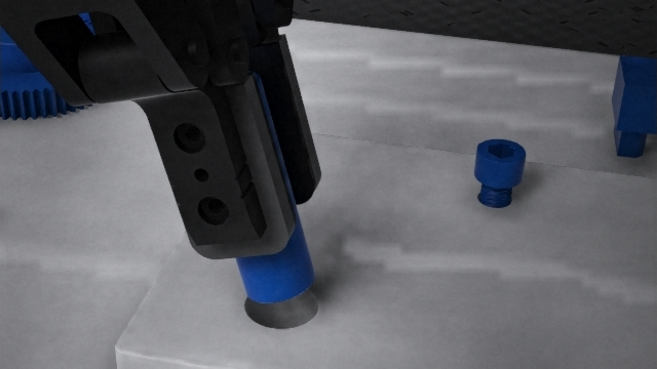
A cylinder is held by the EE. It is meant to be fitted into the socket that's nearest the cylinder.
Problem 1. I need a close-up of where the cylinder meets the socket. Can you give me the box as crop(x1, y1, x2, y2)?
crop(220, 220, 360, 360)
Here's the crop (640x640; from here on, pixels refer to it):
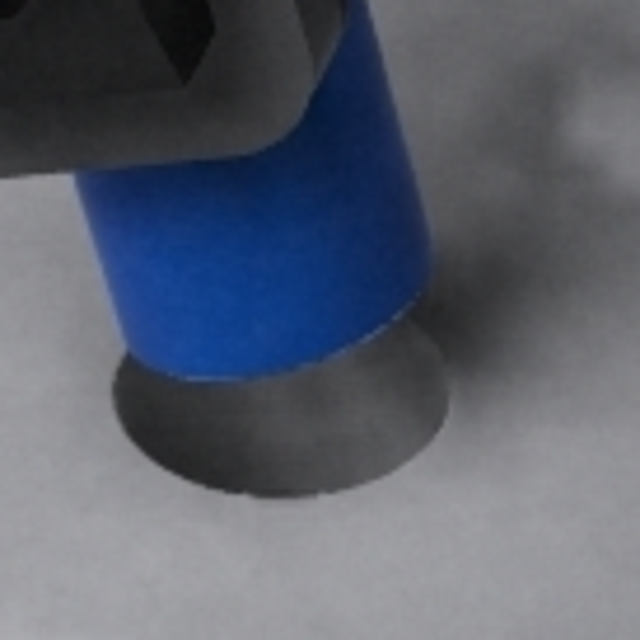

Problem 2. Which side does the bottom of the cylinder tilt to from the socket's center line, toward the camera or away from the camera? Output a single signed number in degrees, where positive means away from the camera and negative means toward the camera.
-8

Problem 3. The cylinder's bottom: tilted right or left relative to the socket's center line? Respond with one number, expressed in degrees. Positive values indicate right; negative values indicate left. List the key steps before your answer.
Bottom at (280, 296)
10 mm back along its center line: (229, 121)
If it were straight, that would be at (280, 130)
The difference has a component of 51.7 px left
At about 20.57 px/mm, that's 51.7 / 20.57 = 2.5 mm
Its top leans asin(2.5 / 10) = 14° that way, so its bottom points right
Answer: 14

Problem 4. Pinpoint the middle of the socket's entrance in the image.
(282, 386)

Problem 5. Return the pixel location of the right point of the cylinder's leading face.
(438, 259)

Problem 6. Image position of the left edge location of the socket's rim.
(114, 387)

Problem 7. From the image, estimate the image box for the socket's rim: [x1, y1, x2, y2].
[116, 285, 449, 494]

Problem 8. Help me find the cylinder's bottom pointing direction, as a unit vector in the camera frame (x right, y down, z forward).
[0.23, 0.88, 0.41]

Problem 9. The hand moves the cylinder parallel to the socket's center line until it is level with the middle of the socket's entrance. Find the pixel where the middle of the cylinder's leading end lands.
(280, 395)
